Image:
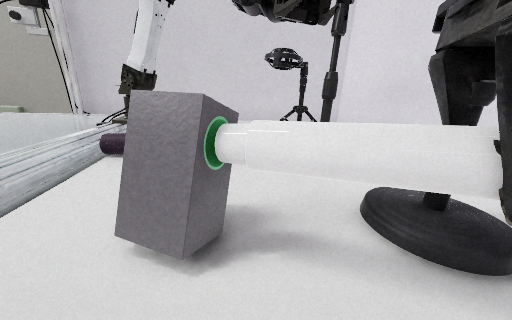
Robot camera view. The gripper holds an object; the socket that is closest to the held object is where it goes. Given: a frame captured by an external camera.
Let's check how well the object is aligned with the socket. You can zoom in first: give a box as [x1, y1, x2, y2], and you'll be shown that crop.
[100, 0, 390, 290]
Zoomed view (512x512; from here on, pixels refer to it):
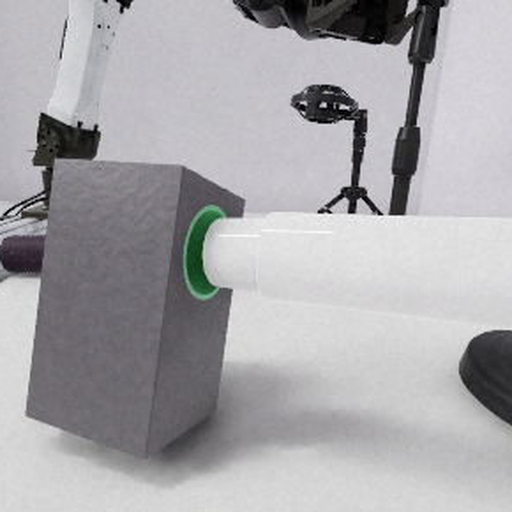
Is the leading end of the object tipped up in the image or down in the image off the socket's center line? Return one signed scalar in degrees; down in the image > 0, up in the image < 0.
3
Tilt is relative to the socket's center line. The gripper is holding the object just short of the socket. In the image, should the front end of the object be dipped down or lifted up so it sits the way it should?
up
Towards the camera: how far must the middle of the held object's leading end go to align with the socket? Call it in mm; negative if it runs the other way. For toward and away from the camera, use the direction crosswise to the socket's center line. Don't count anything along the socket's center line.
-2.5
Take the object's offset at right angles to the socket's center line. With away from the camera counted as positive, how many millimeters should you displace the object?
2.5 mm
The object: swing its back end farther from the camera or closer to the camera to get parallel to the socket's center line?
closer
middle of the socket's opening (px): (210, 253)
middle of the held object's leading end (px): (217, 252)
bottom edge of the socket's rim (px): (204, 295)
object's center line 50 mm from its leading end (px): (353, 262)
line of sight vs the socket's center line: 61 deg
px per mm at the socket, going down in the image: 2.6
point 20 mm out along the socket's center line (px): (258, 260)
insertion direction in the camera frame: [-0.94, -0.15, 0.32]
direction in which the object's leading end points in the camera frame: [-0.95, -0.09, 0.28]
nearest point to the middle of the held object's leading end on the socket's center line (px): (220, 254)
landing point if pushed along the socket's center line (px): (207, 251)
